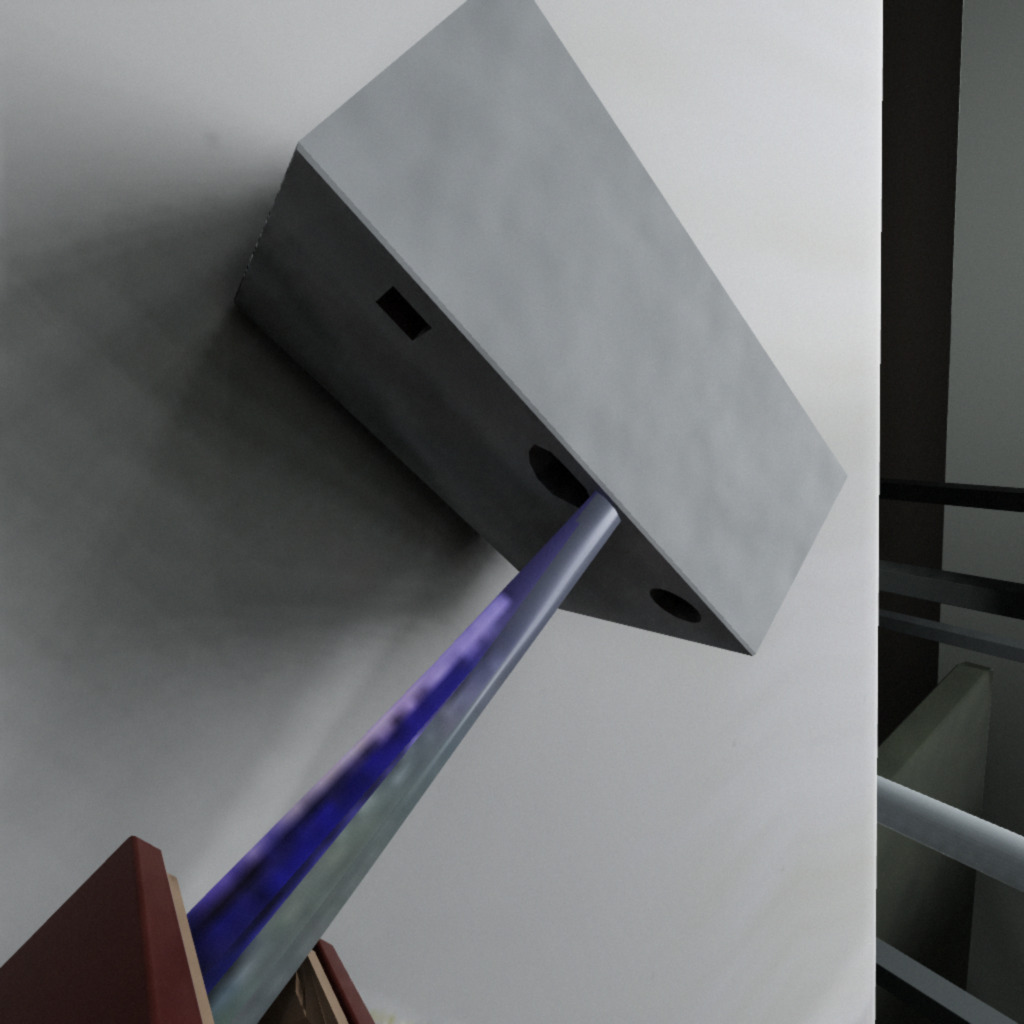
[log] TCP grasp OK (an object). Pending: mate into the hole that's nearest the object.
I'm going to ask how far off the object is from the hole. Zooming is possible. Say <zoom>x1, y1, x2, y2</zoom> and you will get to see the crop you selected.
<zoom>450, 320, 780, 650</zoom>
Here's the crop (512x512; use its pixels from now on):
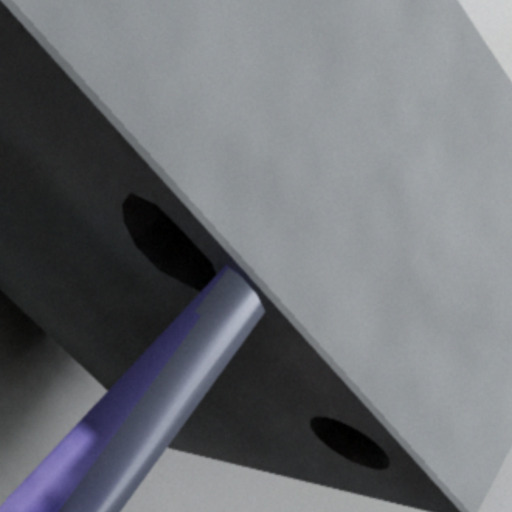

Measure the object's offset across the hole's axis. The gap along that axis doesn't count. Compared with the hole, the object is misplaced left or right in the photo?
Right

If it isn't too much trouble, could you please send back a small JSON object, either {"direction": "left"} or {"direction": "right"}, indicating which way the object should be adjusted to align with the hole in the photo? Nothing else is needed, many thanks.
{"direction": "left"}

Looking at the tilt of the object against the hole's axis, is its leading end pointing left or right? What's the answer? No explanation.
Right

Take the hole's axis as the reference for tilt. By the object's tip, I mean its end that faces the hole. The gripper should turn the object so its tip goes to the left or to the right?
So the tip goes to the left.

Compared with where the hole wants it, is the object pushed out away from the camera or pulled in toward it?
Pulled in
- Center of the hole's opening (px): [166, 247]
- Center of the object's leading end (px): [244, 291]
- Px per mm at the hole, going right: 11.5
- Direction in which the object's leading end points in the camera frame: [0.64, -0.70, 0.31]
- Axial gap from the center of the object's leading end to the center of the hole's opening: 1.2 mm
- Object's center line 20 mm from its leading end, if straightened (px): [107, 493]
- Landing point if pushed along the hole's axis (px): [252, 279]
